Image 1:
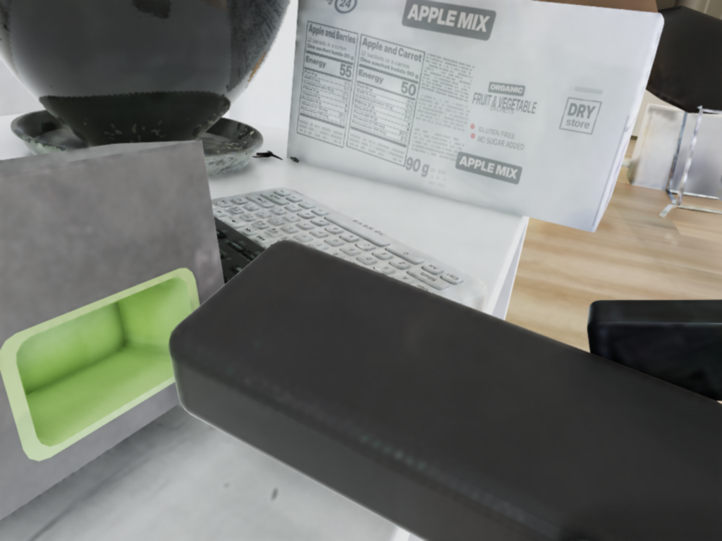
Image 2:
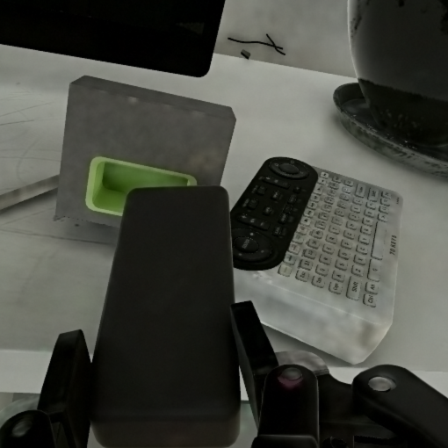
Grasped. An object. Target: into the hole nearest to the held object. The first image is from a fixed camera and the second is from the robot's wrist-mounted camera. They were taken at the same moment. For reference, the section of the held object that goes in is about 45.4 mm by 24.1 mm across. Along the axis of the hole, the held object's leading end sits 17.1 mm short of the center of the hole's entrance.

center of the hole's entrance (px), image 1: [121, 353]
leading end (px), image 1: [228, 313]
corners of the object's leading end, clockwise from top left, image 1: [160, 331], [275, 235], [278, 300], [175, 400]
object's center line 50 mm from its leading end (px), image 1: [417, 398]
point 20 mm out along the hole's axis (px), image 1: [183, 366]
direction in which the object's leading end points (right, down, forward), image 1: [-0.88, -0.34, 0.34]
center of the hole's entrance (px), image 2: [140, 193]
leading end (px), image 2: [179, 203]
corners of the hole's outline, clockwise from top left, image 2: [97, 159], [191, 178], [181, 224], [91, 206]
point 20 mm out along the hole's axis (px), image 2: [136, 207]
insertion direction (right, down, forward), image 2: [0.01, -0.41, 0.91]
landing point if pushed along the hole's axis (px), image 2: [179, 191]
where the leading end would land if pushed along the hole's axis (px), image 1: [177, 306]
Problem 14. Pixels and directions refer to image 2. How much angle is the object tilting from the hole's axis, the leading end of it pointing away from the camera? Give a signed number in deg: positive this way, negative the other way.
-17
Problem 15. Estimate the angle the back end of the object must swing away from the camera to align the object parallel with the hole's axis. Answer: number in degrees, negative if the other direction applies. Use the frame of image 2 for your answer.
-17
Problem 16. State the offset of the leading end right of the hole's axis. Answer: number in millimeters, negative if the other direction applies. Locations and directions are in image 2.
+19
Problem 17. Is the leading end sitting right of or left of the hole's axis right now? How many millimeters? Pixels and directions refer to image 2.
right, 19 mm
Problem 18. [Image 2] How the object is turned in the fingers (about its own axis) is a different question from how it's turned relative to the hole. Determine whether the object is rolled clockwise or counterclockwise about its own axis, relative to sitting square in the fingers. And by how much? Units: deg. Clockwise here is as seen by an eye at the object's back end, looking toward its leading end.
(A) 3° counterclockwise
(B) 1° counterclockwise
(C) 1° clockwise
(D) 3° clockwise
D
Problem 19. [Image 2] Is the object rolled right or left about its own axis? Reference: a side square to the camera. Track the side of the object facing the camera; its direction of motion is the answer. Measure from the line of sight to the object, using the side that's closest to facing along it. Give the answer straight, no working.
left
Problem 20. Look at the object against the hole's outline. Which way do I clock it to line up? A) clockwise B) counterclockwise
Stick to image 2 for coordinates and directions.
A
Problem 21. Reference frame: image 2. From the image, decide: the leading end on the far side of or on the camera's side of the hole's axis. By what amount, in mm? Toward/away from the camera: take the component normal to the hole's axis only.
camera's side, 5 mm
